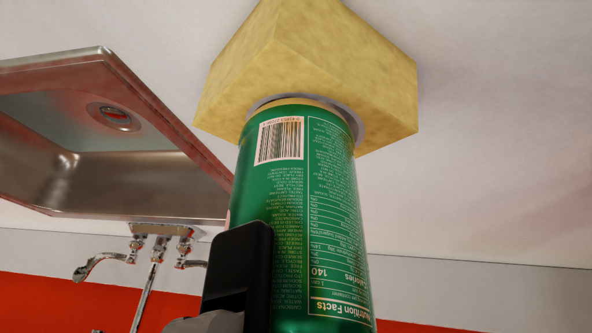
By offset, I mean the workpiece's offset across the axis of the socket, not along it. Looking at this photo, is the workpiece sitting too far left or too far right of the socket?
It's sitting too far left.
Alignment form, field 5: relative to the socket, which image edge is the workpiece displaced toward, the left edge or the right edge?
Left edge
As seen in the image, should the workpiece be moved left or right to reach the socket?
Right
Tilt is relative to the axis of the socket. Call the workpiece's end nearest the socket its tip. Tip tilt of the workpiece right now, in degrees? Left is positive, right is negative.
+5.4°
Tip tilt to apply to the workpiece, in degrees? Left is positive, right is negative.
-5.4°
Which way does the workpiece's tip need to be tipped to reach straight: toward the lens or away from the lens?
Toward the lens, by 10.8°.
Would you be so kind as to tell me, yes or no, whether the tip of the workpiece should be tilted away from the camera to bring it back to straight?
No
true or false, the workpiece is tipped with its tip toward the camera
false
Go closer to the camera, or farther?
Farther.
